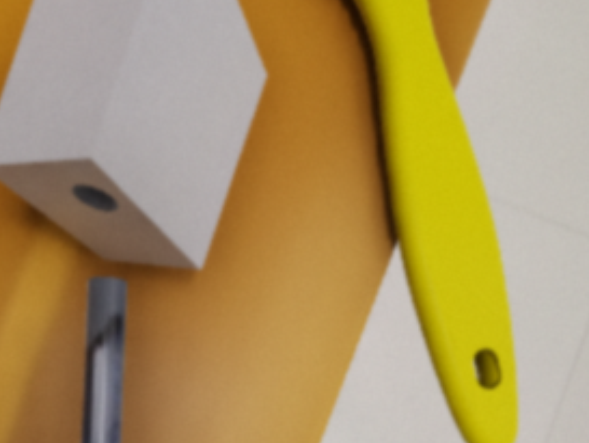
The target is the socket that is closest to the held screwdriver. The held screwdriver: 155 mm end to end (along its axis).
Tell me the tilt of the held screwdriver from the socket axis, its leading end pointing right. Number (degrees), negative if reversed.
-16
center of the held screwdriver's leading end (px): [107, 281]
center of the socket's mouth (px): [95, 198]
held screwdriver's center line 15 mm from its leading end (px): [104, 367]
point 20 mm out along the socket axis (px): [58, 306]
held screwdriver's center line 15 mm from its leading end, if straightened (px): [80, 362]
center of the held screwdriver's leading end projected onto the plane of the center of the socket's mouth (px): [131, 211]
